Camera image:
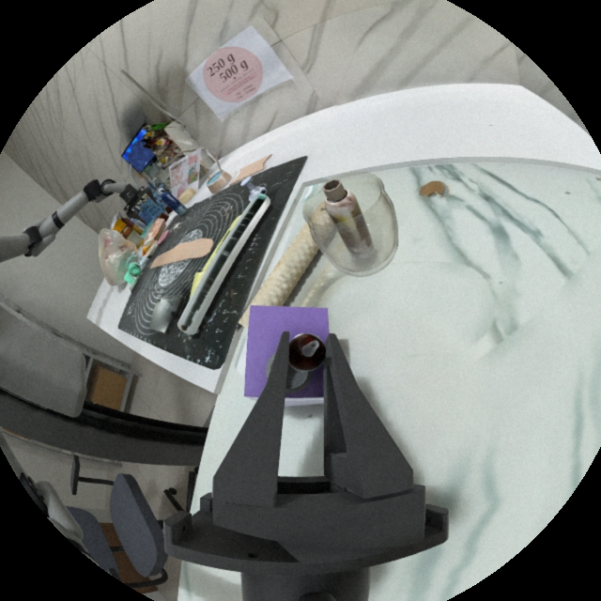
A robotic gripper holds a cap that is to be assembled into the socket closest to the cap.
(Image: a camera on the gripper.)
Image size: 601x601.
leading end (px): [304, 354]
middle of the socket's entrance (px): [289, 370]
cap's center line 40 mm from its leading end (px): [314, 345]
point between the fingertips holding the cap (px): [307, 336]
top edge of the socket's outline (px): [289, 352]

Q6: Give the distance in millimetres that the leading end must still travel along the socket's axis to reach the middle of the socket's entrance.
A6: Unclear from nearly end-on: roughly 0 to 8 mm. A side view would settle it.
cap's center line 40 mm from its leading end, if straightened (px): [315, 330]
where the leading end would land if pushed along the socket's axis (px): [303, 356]

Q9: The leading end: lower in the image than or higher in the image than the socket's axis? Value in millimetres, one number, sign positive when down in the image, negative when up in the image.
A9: -8.6

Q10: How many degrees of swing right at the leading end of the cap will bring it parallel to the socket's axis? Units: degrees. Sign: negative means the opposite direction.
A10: -1

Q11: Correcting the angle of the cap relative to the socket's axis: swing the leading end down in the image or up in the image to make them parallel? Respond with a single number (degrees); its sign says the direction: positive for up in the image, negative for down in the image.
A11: -9

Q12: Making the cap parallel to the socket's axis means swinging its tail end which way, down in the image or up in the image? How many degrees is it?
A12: up, 9°
